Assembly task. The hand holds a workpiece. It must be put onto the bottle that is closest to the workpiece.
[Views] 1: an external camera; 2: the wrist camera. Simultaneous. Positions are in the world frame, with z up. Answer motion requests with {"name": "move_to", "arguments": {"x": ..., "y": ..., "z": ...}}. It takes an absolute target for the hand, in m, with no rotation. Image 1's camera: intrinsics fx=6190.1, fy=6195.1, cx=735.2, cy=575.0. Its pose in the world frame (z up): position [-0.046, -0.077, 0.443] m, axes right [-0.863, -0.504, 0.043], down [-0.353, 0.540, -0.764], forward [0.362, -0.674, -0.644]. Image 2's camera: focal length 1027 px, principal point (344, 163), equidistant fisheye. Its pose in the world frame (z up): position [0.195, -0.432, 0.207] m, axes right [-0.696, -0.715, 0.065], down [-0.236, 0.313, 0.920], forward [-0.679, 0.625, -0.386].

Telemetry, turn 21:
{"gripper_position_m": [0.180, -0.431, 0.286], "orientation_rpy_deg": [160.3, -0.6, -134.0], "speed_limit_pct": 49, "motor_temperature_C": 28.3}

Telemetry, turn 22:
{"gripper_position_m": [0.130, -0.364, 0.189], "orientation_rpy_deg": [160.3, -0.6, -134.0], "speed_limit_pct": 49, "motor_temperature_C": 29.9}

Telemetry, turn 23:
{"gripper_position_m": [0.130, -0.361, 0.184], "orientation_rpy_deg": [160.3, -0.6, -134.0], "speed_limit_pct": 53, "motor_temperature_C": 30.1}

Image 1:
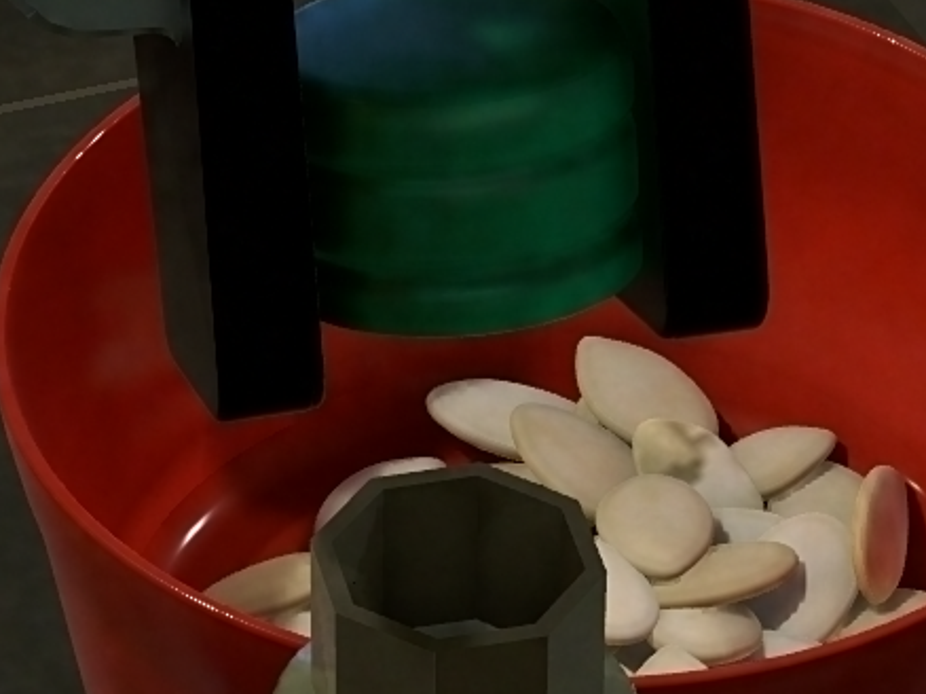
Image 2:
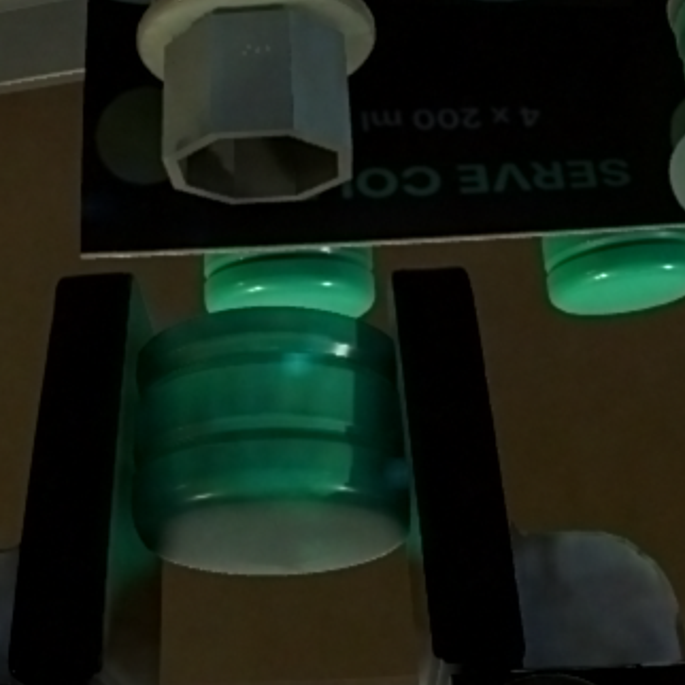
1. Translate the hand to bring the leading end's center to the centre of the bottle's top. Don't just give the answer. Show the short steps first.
Now at [0.130, -0.361, 0.184]
Move by [-0.002, 0.003, -0.022]
x: 0.130 - 0.002 = 0.128
y: -0.361 + 0.003 = -0.358
z: 0.184 - 0.022 = 0.162
So: {"name": "move_to", "arguments": {"x": 0.128, "y": -0.358, "z": 0.162}}
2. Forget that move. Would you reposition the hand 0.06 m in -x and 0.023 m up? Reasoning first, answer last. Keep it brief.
Now at [0.130, -0.361, 0.184]
Move by [-0.060, 0.000, 0.023]
x: 0.130 - 0.060 = 0.070
y: -0.361 + 0.000 = -0.361
z: 0.184 + 0.023 = 0.207
So: {"name": "move_to", "arguments": {"x": 0.070, "y": -0.361, "z": 0.207}}
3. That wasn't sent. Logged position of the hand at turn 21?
[0.180, -0.431, 0.286]
